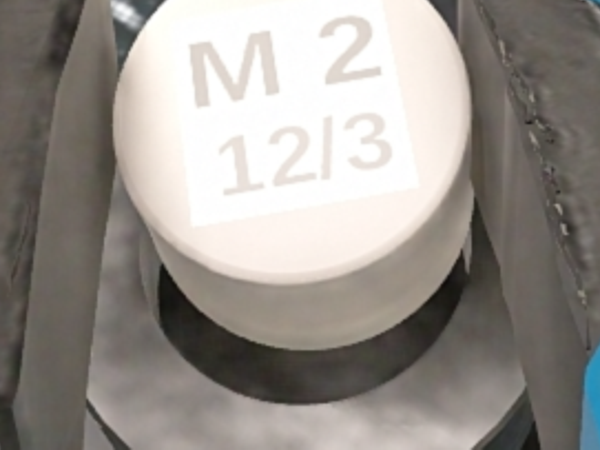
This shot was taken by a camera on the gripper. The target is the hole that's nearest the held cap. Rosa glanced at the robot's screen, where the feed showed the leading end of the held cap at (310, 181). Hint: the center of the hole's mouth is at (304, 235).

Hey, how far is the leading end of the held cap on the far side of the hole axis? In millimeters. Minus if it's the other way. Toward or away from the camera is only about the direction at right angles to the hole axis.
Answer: 2.6
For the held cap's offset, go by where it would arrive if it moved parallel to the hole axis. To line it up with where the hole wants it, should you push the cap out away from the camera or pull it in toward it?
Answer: Pull in
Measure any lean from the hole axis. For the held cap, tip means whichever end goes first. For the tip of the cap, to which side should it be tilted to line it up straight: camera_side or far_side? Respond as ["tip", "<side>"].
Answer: ["tip", "camera_side"]
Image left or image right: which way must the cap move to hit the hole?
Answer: Image left
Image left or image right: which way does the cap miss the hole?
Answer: Image right
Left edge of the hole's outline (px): (139, 262)
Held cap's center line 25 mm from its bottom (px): (291, 107)
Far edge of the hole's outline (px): (282, 91)
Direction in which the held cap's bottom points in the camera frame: [0.08, 0.50, 0.86]
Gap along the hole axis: 10.1 mm
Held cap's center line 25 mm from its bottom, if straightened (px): (295, 83)
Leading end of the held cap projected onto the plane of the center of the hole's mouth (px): (315, 214)
